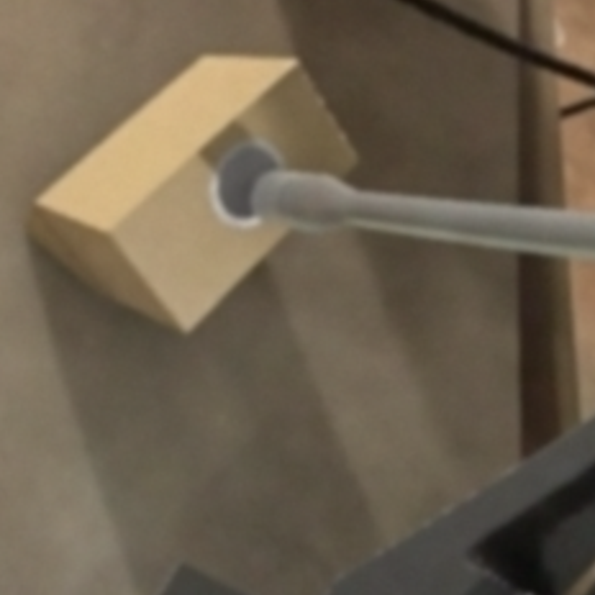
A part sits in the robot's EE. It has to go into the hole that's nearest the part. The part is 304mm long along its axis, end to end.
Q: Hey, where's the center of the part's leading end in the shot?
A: (273, 196)

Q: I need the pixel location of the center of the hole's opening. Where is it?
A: (248, 183)

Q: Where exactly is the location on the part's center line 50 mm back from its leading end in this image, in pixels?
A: (359, 204)

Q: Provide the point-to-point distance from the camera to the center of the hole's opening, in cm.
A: 29.6 cm

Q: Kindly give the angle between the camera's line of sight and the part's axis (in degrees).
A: 24 degrees

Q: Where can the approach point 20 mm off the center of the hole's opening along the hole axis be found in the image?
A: (287, 191)

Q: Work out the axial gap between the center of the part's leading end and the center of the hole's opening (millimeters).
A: 2 mm

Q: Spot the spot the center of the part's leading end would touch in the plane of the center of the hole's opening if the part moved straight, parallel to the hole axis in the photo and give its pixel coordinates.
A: (268, 195)

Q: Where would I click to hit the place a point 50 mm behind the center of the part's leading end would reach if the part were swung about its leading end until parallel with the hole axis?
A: (383, 220)

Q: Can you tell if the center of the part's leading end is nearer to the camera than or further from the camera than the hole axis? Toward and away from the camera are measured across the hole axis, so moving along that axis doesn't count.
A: Further

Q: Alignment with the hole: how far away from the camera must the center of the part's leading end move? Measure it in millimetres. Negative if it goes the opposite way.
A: -7

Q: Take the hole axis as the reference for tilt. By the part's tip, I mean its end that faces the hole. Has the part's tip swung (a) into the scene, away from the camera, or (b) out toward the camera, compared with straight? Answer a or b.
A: a

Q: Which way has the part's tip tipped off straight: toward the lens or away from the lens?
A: Away from the lens, by 9°.

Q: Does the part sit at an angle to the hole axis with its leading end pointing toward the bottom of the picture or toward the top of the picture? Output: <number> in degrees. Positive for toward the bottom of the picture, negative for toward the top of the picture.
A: 3
